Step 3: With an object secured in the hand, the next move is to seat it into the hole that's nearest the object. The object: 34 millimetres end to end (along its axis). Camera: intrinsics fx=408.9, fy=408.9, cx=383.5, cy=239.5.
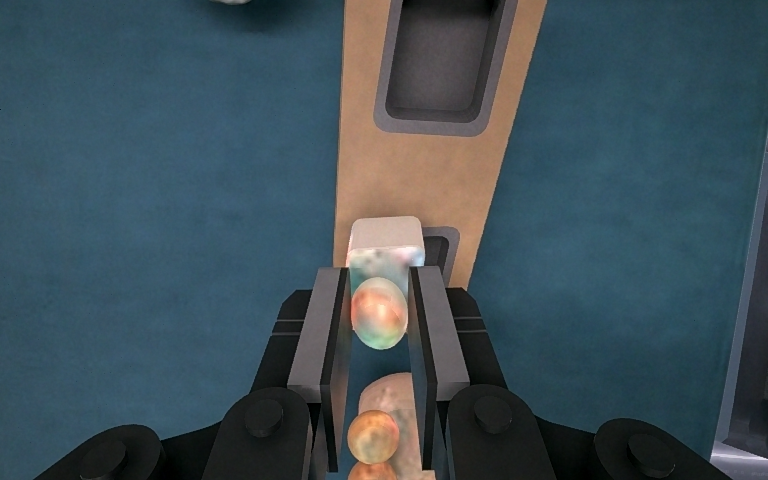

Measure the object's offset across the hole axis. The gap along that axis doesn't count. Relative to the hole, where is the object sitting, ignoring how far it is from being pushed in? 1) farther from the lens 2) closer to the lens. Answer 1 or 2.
2
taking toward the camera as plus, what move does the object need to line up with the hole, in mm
-10.8 mm
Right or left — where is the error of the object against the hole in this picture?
Left
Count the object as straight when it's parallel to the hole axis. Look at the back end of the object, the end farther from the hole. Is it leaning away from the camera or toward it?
Toward it
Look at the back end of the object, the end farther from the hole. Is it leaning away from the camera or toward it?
Toward it
